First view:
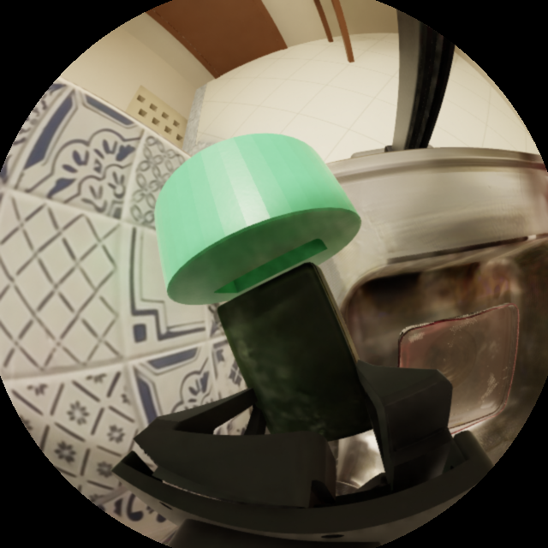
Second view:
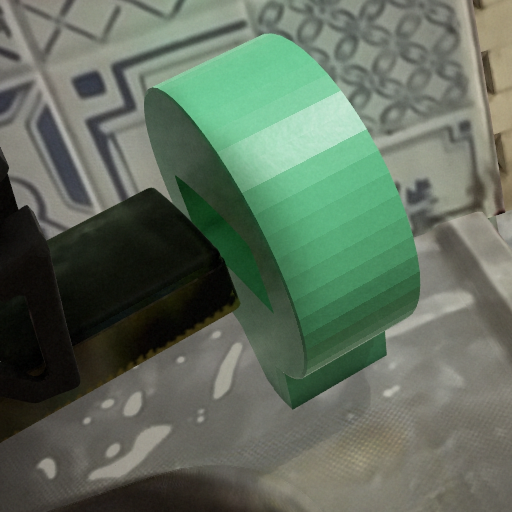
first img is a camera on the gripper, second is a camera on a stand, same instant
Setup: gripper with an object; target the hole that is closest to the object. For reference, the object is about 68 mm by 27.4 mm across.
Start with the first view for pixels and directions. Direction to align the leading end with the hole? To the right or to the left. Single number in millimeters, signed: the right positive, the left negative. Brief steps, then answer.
Leading end at [264, 285], hole at [269, 270]
Gap along the axis ≈ 7.6 mm
Pushed straight in, it lands at [260, 274]
Its miss has a component of 10.0 px to the left
Scale that way ≈ 1.62 px/mm
Offset = 10.0 / 1.62 = 6.2 mm
Answer: 6.2
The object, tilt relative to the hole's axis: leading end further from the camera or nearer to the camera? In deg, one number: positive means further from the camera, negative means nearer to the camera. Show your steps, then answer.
If it were straight, the object would be seen about 79° from end-on
It's seen about 79° from end-on
Its tail end leans 79 - 79 = 0°
Answer: 0
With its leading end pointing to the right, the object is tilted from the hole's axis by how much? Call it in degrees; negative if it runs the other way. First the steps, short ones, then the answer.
Leading end at [264, 285]
50 mm back along its center line: [296, 361]
If it were straight, that would be at [294, 361]
The difference has a component of 1.5 px to the right
At about 1.67 px/mm, that's 1.5 / 1.67 = 0.9 mm
Its tail end leans asin(0.9 / 50) = 1° that way, so its leading end points to the left
Answer: -1
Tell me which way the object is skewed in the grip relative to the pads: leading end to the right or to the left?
left
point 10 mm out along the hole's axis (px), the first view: [275, 285]
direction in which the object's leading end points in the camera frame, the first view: [-0.38, -0.90, 0.23]
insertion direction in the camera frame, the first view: [-0.36, -0.90, 0.22]
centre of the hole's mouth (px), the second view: [219, 237]
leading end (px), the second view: [195, 239]
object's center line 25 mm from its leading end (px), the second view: [138, 269]
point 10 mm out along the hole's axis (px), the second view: [196, 249]
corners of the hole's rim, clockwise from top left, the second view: [171, 168], [248, 242], [274, 314], [196, 233]
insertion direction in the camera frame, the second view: [0.86, -0.46, 0.22]
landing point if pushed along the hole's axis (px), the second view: [212, 230]
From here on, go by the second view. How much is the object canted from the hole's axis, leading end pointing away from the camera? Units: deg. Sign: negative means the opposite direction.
1
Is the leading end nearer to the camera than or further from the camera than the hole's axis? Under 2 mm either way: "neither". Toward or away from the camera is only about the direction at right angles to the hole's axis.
further
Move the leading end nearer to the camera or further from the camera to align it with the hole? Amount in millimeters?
5.3 mm nearer
